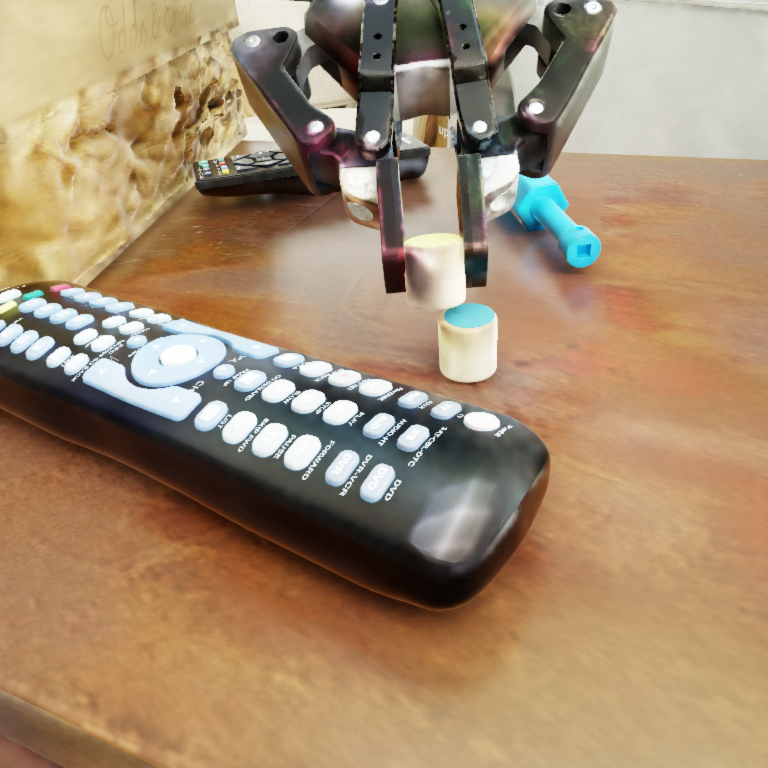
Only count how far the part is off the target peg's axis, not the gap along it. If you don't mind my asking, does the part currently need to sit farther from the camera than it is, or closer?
closer

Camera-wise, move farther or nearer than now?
Nearer

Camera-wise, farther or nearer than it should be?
Farther

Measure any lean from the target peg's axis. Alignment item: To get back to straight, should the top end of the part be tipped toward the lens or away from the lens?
The top end should be tipped 8° toward the lens.

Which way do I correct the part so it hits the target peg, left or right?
right
